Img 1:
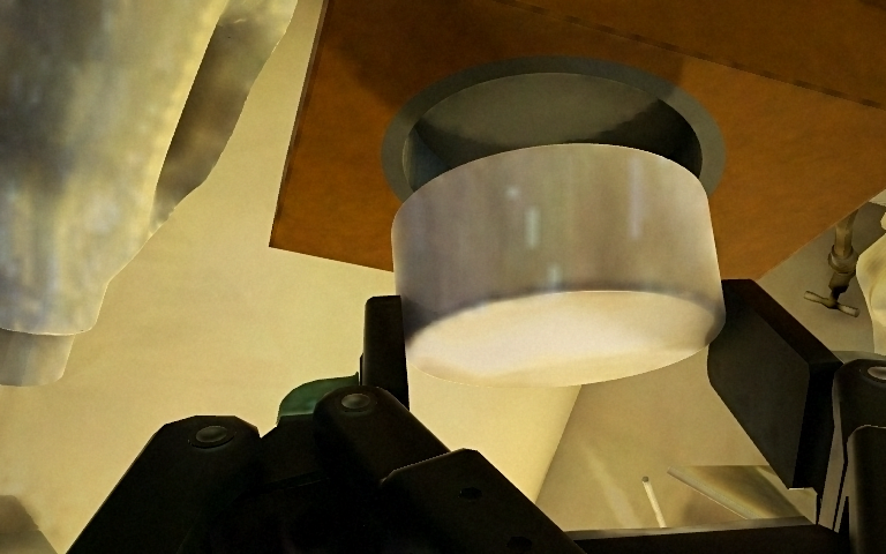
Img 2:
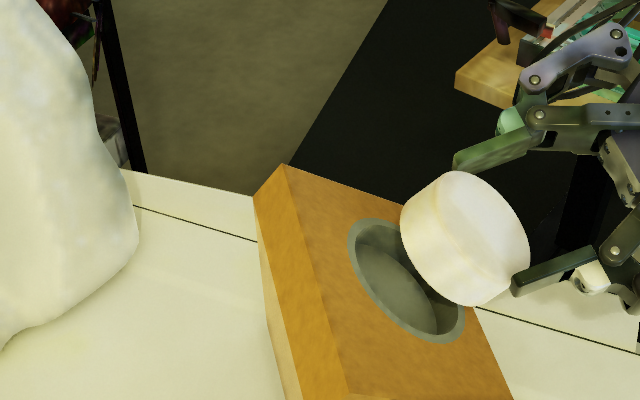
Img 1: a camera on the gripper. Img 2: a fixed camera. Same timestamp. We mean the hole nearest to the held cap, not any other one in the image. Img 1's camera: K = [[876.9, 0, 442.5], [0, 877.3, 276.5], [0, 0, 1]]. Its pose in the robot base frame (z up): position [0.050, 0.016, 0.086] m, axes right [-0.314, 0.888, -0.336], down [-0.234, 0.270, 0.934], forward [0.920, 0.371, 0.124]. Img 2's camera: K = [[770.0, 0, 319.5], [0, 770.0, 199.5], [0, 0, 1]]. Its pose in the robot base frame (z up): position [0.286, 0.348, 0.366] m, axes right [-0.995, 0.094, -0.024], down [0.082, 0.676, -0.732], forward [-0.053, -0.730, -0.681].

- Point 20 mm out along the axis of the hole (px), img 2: (435, 253)
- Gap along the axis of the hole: 19.9 mm
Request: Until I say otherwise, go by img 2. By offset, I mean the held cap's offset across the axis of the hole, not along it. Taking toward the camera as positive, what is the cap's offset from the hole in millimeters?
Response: -11.6 mm
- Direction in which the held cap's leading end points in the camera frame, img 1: [-0.06, -0.92, 0.38]
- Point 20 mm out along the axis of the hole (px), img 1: (547, 250)
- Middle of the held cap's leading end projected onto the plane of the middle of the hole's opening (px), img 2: (420, 274)
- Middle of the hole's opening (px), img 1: (549, 171)
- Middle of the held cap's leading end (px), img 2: (446, 250)
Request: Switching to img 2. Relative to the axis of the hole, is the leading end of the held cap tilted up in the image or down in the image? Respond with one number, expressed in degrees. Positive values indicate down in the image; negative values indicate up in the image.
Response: -5
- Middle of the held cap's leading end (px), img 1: (546, 220)
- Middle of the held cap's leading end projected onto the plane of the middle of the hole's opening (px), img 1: (548, 139)
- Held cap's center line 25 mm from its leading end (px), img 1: (559, 339)
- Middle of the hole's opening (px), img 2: (407, 277)
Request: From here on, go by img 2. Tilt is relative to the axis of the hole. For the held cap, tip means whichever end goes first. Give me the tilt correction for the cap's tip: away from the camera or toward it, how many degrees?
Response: Toward the camera, 8°
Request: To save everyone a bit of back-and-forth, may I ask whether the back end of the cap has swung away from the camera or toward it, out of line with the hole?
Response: Toward
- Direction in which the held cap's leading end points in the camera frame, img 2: [-0.58, 0.52, 0.63]
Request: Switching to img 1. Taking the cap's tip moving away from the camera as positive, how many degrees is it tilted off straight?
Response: -6°
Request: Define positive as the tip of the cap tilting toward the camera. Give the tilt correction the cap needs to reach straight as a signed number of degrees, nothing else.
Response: -6
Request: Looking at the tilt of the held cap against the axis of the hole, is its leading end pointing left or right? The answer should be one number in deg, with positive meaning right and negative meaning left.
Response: -7
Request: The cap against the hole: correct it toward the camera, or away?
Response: away
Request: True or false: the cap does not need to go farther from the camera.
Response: False
